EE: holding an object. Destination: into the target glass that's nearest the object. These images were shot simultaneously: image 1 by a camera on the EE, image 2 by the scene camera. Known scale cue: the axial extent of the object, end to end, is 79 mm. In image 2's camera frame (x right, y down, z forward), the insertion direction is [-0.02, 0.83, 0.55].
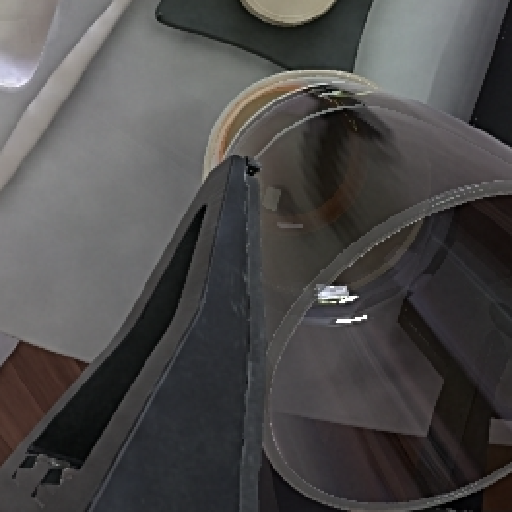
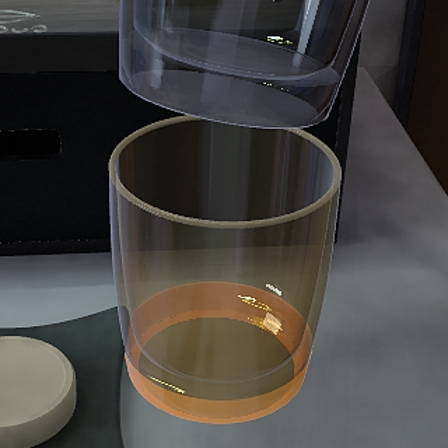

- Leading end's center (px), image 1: (328, 192)
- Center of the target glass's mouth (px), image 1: (320, 187)
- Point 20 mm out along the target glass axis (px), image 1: (333, 200)
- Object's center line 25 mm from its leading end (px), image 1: (359, 234)
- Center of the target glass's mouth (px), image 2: (225, 163)
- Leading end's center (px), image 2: (223, 98)
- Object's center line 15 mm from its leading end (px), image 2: (232, 47)
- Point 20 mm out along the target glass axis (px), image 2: (228, 103)
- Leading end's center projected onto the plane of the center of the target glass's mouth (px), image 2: (220, 167)
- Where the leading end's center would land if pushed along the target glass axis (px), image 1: (313, 178)
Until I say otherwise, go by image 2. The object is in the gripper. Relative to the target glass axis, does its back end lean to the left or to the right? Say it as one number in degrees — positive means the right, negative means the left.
8
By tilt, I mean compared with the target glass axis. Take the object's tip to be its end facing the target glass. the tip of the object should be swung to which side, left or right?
right
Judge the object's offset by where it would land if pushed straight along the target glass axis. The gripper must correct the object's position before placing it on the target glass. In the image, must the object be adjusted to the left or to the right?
To the right
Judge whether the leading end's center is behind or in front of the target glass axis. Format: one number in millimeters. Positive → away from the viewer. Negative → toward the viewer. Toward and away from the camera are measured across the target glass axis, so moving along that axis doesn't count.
-3.0
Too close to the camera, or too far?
Too close.
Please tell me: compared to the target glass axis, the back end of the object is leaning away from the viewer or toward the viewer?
Away
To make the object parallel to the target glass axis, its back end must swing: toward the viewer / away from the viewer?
Toward
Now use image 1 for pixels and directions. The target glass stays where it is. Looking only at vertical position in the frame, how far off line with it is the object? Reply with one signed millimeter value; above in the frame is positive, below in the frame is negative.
+2.7 mm
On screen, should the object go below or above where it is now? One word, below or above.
below
